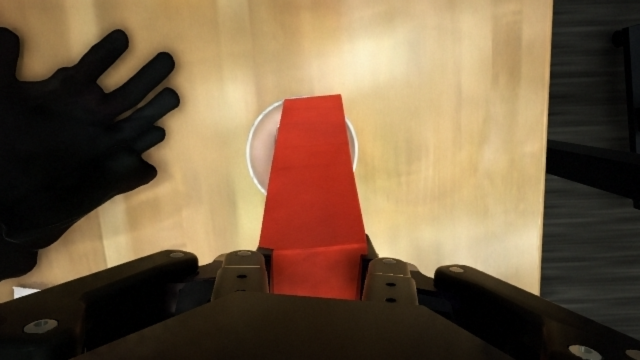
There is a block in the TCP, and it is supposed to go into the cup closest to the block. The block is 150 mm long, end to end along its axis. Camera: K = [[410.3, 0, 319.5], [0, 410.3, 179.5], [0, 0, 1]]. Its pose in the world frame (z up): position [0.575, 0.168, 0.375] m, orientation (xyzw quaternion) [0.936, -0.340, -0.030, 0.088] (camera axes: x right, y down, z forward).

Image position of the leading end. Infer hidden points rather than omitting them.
(315, 121)
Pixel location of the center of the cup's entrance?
(302, 154)
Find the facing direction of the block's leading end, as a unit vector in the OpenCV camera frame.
[-0.02, -0.51, 0.86]
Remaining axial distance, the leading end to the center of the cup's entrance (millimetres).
Hard to tell from nearly end-on: roughly 0 to 30 mm. A look from the side would settle it.
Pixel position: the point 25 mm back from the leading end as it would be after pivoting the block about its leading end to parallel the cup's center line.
(315, 123)
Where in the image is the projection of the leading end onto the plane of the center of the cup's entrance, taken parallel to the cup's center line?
(315, 121)
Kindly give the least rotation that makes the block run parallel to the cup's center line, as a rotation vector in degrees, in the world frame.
[-16, 12, 0]
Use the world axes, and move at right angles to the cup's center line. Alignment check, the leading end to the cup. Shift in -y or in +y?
-y
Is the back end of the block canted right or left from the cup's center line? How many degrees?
1 degree right
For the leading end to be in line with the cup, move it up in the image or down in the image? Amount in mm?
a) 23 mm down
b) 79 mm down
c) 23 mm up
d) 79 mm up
a
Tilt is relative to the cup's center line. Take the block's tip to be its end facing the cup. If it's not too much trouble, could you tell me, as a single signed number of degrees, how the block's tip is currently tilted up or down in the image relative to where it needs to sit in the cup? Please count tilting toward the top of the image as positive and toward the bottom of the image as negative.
+20°
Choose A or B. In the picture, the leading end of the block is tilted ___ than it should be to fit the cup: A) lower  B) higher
B
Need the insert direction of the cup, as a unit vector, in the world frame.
[0.00, 0.00, -1.00]
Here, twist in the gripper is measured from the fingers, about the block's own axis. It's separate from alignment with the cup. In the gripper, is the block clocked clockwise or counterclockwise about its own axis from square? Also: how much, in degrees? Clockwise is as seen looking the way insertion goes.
8 degrees counterclockwise
